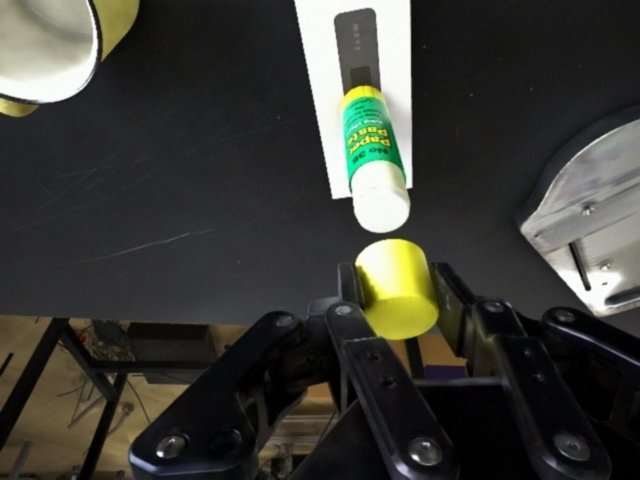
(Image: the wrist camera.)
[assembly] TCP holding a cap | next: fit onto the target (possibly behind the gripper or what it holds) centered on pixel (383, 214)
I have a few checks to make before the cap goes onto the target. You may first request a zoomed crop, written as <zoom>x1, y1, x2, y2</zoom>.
<zoom>250, 150, 470, 370</zoom>
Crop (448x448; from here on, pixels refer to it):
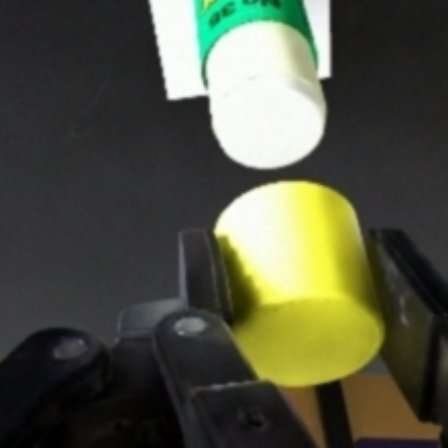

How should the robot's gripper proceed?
Shift the cap 0.0012 m right and 0.0047 m to the near side. Then guide it straight on.
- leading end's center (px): (285, 232)
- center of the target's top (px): (271, 132)
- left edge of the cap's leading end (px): (215, 244)
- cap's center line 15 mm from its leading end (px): (295, 286)
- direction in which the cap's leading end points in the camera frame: [0.00, -0.69, 0.73]
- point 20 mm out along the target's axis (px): (283, 193)
